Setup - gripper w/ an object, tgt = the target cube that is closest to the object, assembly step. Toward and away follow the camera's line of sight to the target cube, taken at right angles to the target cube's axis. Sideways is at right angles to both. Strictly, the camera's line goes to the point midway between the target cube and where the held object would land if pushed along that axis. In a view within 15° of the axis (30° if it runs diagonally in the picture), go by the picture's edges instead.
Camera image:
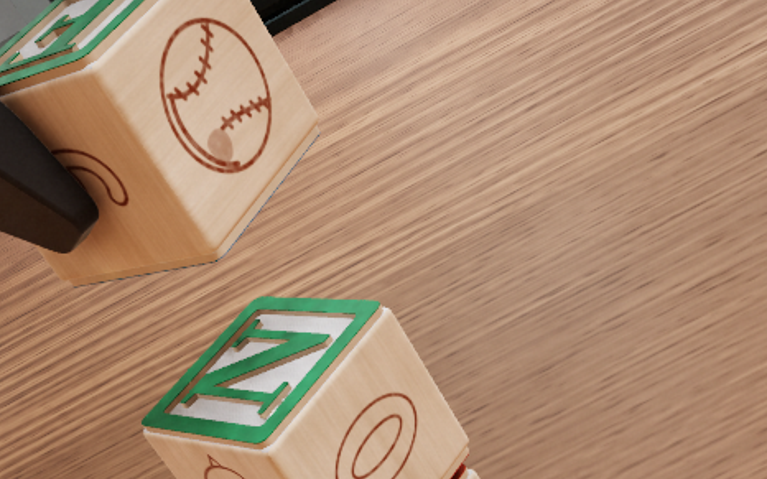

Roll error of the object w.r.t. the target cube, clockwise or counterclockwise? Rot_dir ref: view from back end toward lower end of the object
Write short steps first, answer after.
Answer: Across its lower end, its midline runs from (140, 276) to (247, 147)
Matched to the target cube, that would run from (126, 278) to (261, 144)
So it's rolled about 11° counterclockwise
Final answer: counterclockwise
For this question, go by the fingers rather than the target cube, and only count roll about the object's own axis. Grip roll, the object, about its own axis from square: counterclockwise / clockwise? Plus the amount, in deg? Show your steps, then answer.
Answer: Across its lower end, its midline runs from (140, 276) to (247, 147)
Square in the fingers, that would run from (125, 278) to (262, 144)
So it's rolled about 12° counterclockwise
Final answer: 12° counterclockwise
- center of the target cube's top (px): (258, 363)
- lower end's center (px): (196, 208)
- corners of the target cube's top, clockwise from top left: (255, 295), (384, 299), (261, 444), (136, 425)
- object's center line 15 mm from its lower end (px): (136, 117)
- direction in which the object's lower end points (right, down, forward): [0.47, 0.75, 0.46]
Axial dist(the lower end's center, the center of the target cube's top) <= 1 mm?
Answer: no
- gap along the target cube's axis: 24.9 mm
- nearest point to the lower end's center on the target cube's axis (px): (165, 228)
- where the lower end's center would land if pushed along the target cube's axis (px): (287, 345)
